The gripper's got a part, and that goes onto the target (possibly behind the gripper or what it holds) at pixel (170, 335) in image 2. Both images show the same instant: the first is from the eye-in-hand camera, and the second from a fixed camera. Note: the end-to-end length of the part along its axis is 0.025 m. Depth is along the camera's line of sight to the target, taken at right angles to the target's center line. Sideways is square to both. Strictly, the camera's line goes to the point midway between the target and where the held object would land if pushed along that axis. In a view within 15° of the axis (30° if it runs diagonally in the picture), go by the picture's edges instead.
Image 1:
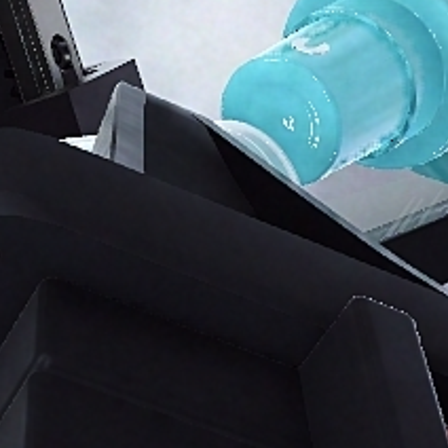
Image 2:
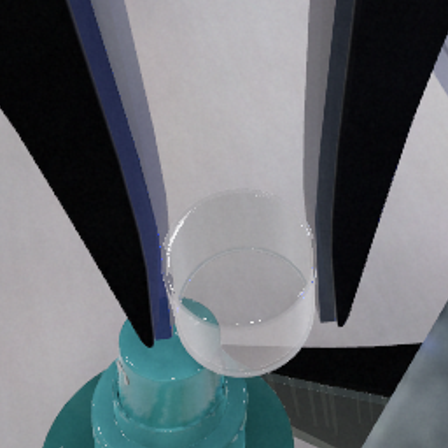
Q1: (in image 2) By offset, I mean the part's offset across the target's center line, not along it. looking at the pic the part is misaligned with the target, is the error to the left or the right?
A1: to the right
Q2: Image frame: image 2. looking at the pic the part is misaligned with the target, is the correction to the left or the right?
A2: to the left
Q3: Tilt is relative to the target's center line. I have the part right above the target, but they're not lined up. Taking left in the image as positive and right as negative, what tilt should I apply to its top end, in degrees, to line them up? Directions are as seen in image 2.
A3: -5°
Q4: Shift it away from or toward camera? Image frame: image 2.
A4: Toward
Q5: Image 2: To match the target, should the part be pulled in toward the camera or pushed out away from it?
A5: Pulled in
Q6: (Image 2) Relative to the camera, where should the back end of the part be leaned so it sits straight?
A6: Away from the camera
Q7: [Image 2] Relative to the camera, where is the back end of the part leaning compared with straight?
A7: Toward the camera
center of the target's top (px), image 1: [277, 123]
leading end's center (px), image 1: [229, 215]
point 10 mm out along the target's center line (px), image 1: [227, 153]
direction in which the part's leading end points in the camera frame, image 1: [0.70, -0.02, 0.71]
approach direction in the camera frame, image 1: [0.59, -0.26, 0.76]
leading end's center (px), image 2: [246, 310]
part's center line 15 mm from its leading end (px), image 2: [243, 280]
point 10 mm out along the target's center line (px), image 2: [171, 301]
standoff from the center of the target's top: 3.1 mm
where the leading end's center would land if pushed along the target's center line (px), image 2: [244, 320]
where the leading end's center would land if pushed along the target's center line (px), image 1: [244, 205]
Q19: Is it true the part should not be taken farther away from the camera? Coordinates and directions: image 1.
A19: Yes
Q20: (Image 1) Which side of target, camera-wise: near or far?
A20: Far.
